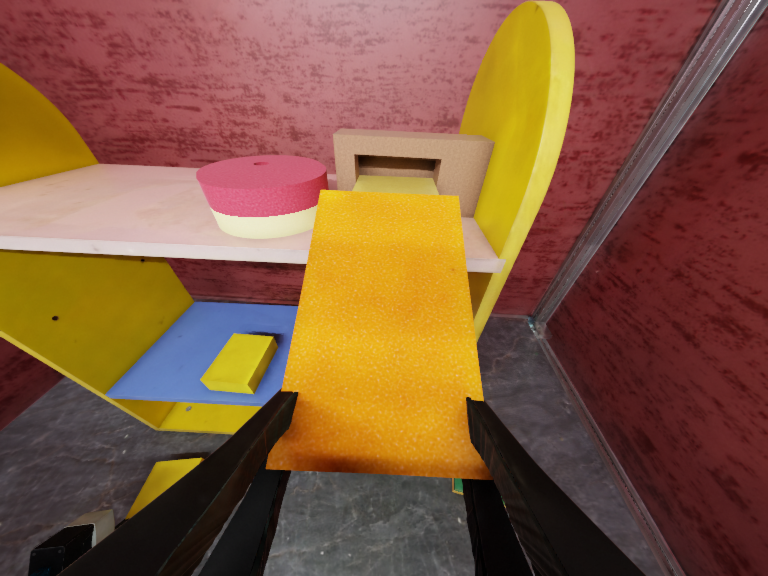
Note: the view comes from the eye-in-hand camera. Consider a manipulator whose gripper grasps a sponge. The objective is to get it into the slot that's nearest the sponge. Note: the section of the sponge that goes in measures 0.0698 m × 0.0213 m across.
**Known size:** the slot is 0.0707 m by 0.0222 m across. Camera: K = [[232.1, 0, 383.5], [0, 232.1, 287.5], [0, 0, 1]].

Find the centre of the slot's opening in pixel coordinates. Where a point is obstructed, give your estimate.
(396, 171)

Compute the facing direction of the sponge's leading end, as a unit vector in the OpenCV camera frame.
[0.04, -0.91, 0.40]

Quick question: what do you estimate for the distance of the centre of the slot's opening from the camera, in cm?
21.8 cm

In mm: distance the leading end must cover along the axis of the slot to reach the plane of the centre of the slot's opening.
Can't tell exactly from nearly end-on: probably 73 to 95 mm. A side view would help.

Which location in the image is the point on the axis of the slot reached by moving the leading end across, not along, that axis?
(399, 211)

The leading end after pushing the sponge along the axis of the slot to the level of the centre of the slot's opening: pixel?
(390, 168)

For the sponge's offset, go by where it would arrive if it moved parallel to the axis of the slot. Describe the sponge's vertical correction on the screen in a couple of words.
Move it down

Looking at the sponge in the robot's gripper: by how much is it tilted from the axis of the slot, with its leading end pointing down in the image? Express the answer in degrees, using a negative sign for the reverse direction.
-26

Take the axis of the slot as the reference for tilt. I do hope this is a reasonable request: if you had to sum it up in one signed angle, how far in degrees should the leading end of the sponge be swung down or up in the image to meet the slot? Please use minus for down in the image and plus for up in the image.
-26°
